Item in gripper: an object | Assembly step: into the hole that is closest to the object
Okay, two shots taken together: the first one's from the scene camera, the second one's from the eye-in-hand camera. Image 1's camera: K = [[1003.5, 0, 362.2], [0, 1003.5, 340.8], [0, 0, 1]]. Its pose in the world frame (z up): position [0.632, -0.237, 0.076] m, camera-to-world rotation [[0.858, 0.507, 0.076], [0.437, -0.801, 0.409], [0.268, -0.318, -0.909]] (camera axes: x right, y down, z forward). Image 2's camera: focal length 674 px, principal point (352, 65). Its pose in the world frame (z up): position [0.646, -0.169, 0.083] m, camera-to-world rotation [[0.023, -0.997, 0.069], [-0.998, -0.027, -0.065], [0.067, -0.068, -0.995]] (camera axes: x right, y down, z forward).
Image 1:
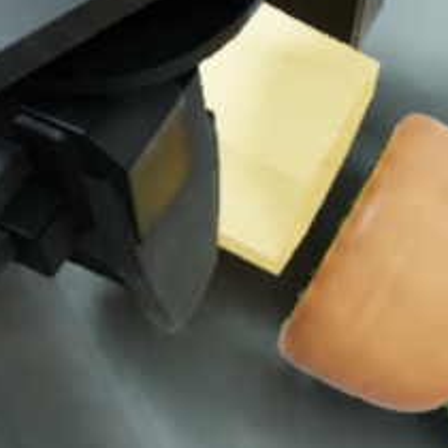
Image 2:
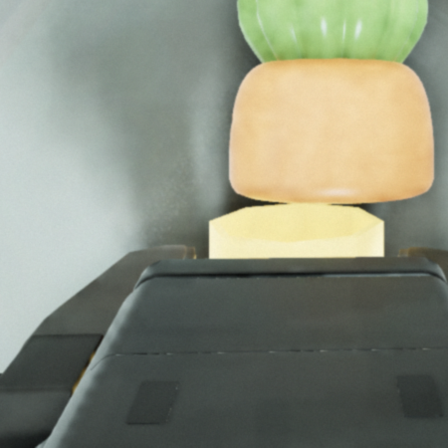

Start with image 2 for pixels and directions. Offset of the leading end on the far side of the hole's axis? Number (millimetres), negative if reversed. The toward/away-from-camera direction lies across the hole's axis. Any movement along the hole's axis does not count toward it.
0
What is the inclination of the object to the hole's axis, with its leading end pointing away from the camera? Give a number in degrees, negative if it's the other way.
-5
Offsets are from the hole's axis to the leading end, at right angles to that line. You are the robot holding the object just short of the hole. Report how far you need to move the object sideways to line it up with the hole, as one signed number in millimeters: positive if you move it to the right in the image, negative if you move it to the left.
+6 mm
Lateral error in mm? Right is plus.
-6 mm
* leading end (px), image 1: (328, 172)
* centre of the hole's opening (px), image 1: (339, 229)
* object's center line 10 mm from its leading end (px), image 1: (259, 138)
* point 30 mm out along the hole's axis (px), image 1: (132, 111)
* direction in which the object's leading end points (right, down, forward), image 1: [0.89, 0.45, 0.02]
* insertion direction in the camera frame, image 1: [0.87, 0.49, 0.10]
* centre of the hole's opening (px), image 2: (332, 192)
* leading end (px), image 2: (296, 220)
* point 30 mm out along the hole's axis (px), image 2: (332, 365)
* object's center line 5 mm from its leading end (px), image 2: (296, 248)
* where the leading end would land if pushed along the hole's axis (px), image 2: (296, 192)
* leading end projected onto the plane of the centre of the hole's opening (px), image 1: (360, 191)
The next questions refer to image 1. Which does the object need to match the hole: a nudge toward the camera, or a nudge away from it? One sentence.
It needs a nudge toward the camera.
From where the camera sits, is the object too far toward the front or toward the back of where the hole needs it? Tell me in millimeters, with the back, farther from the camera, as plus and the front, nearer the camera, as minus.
+3 mm
